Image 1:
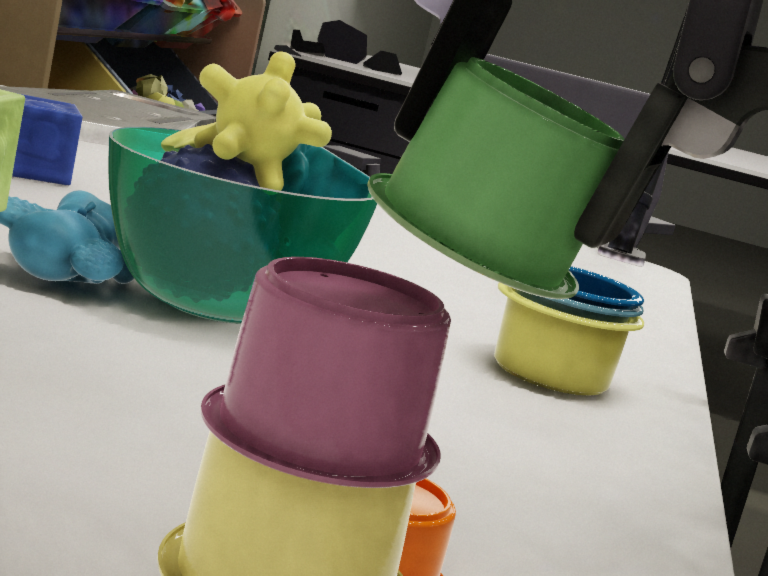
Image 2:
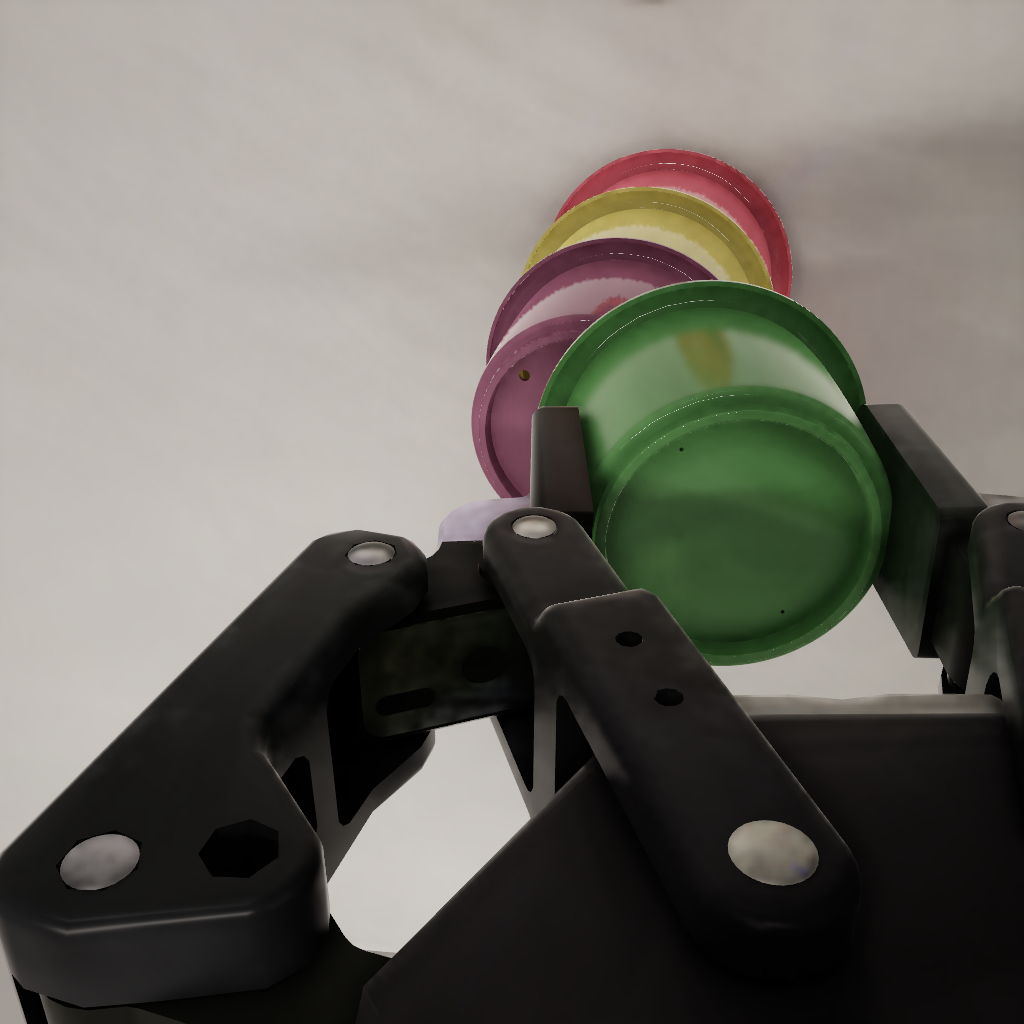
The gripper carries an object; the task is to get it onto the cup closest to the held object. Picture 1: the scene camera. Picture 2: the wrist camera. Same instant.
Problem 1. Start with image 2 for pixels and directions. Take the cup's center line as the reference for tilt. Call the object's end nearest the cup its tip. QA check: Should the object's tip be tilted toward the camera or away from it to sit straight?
The tip should be tilted 5° toward the camera.
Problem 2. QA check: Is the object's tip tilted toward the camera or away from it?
The tip is tilted 5° away from the camera.
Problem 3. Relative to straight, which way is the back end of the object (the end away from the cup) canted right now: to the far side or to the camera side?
Camera side
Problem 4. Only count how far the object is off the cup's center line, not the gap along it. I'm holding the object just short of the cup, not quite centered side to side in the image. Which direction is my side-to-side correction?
Leftward.
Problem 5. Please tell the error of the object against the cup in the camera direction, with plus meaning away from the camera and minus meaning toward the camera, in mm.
-14.8 mm
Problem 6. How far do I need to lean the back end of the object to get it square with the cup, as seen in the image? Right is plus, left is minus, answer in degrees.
-13°
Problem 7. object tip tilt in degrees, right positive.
-13
